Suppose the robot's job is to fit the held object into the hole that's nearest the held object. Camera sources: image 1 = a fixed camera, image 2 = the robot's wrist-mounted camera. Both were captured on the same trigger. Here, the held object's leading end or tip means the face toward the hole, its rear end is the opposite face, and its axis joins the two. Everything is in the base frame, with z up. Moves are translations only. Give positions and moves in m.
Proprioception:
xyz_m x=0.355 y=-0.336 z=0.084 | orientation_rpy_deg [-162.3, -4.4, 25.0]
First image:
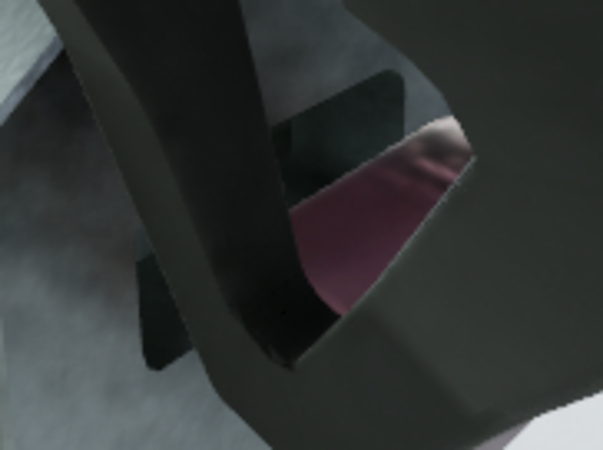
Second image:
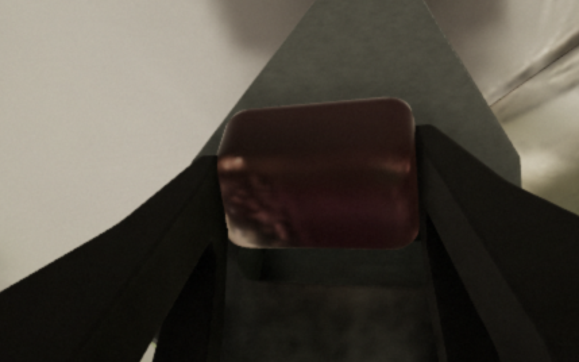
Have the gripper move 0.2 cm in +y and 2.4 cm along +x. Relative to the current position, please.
x=0.024 y=0.002 z=0.000
